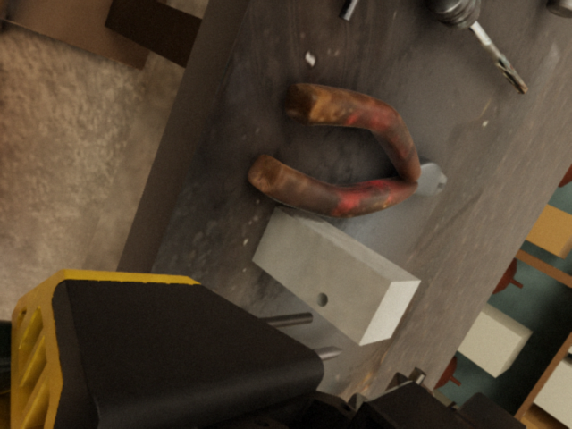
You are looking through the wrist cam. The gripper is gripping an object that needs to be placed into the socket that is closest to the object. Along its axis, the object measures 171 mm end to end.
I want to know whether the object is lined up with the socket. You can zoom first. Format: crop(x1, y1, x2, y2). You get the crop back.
crop(260, 270, 360, 370)
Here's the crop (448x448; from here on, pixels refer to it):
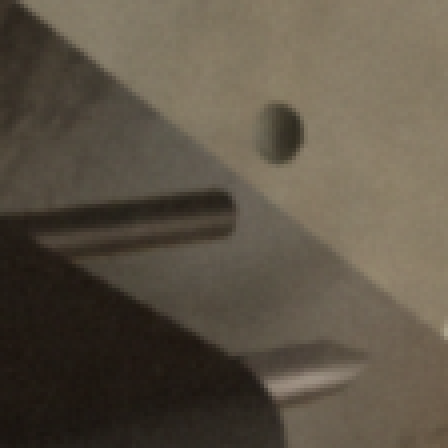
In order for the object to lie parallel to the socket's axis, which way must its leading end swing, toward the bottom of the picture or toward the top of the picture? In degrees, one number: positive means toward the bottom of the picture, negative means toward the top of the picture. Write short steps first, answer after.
Leading end at (220, 213)
20 mm back along its center line: (91, 226)
If it were straight, that would be at (92, 231)
The difference has a component of 5.8 px toward the top of the picture
At about 11.42 px/mm, that's 5.8 / 11.42 = 0.5 mm
Its tail end leans asin(0.5 / 20) = 1° that way, so its leading end points toward the bottom of the picture
So: -1
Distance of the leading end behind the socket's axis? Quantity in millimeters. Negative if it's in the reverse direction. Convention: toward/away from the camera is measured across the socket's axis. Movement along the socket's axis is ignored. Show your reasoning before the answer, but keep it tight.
Leading end at (220, 213), socket at (277, 133)
Gap along the axis ≈ 8.8 mm
Pushed straight in, it lands at (271, 206)
Its miss has a component of 15.7 px away from the viewer
Scale that way ≈ 8.25 px/mm
Offset = 15.7 / 8.25 = 1.9 mm
So: 1.9
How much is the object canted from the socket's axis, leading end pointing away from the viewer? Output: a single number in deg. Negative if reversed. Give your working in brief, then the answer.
Leading end at (220, 213)
20 mm back along its center line: (91, 226)
If it were straight, that would be at (92, 231)
The difference has a component of 0.6 px away from the viewer
At about 8.66 px/mm, that's 0.6 / 8.66 = 0.1 mm
Its tail end leans asin(0.1 / 20) = 0° that way
So: 0
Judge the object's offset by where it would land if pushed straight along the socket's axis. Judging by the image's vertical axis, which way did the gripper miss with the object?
Down
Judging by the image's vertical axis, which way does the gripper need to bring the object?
Up
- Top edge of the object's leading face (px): (218, 187)
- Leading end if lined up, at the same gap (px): (227, 138)
